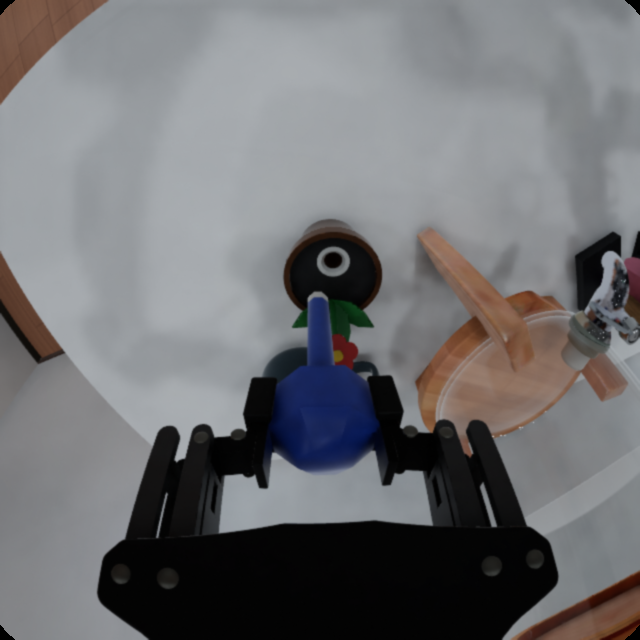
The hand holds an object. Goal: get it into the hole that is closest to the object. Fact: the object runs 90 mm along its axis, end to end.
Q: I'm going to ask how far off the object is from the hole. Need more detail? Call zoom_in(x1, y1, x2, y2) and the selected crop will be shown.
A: zoom_in(240, 190, 400, 350)
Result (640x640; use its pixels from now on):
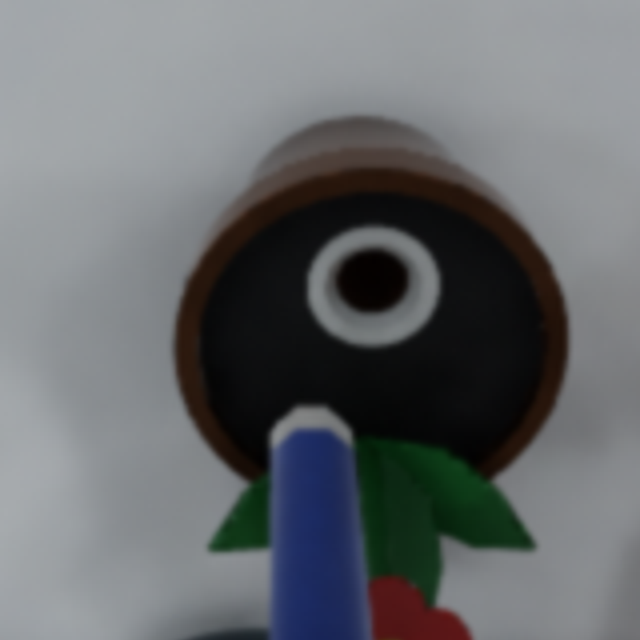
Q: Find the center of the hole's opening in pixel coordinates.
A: (373, 287)
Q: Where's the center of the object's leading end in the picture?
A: (310, 435)
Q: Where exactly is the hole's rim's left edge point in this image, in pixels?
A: (328, 290)
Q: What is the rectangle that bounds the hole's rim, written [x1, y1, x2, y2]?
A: [328, 246, 418, 327]
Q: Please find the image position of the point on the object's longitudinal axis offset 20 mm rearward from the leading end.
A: (315, 525)
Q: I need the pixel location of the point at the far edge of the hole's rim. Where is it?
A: (375, 327)
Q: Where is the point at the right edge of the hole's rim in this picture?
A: (418, 284)
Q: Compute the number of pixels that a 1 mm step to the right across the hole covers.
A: 6.0
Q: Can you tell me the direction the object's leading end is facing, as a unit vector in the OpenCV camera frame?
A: [-0.03, -0.57, 0.82]
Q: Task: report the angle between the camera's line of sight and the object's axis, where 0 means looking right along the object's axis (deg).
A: 31°
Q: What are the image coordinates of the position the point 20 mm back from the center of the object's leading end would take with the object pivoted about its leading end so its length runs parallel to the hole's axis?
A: (312, 528)
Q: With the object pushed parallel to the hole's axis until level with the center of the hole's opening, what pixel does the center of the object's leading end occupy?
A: (308, 264)
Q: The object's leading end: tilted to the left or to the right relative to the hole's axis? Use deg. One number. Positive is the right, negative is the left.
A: -1
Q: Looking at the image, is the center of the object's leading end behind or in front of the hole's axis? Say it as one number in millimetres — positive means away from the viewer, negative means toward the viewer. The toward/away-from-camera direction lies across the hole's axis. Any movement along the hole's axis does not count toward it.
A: -5
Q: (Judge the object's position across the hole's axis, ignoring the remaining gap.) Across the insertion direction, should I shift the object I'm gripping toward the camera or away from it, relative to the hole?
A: I should shift it away from the camera.
